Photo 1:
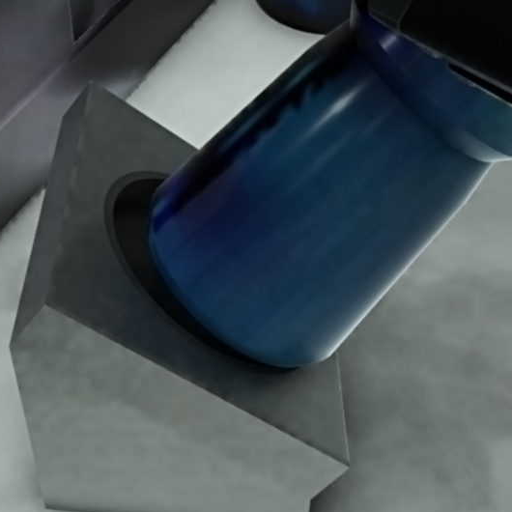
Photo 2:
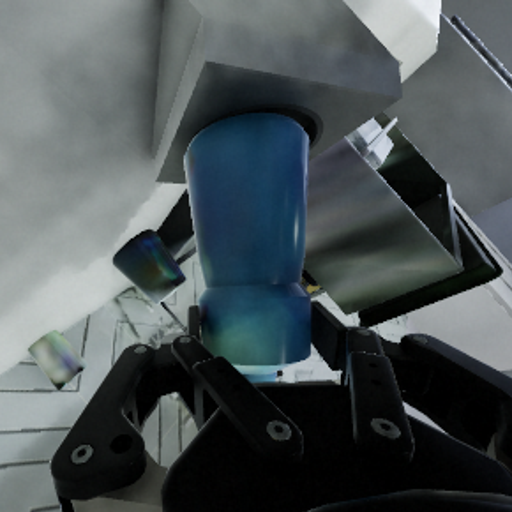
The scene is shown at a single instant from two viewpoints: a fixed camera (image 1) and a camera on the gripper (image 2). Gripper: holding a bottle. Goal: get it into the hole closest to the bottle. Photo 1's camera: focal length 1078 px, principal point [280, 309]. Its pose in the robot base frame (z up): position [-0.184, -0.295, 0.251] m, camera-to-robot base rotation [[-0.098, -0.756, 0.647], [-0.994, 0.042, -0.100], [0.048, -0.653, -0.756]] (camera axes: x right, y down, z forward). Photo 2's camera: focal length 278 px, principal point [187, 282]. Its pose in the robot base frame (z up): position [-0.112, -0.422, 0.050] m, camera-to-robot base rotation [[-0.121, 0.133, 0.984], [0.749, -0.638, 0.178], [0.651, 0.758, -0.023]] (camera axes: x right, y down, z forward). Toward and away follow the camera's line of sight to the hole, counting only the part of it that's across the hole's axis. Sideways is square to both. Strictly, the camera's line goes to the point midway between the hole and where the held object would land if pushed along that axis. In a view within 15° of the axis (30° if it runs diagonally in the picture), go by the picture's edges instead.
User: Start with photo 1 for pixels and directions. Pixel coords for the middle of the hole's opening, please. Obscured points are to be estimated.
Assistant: [214, 268]
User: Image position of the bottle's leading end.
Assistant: [237, 279]
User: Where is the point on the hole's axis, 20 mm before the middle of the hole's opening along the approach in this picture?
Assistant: [254, 226]
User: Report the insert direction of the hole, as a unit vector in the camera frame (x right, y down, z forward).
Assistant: [-0.63, 0.61, 0.48]
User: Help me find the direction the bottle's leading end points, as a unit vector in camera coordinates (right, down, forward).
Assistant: [-0.63, 0.61, 0.47]
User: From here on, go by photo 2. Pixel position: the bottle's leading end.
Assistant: [243, 148]
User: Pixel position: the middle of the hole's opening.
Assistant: [252, 147]
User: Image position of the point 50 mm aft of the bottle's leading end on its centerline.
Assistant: [248, 230]
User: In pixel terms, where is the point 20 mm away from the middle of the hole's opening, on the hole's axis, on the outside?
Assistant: [254, 179]
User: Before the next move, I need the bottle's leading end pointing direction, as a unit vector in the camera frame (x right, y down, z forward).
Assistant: [-0.05, -1.00, 0.03]
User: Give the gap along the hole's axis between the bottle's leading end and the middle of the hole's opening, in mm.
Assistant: 2.1 mm
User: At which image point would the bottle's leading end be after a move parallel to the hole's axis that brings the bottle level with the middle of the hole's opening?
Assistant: [243, 144]
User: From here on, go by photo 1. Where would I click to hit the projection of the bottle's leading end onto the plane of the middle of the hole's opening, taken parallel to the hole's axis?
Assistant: [233, 283]
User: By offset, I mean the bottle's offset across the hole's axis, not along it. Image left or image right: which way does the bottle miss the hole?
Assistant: Image right
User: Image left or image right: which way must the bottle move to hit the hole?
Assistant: Image left
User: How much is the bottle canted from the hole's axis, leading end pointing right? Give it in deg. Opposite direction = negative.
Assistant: 0
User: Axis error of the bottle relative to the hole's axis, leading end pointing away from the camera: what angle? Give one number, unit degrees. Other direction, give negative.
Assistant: -1
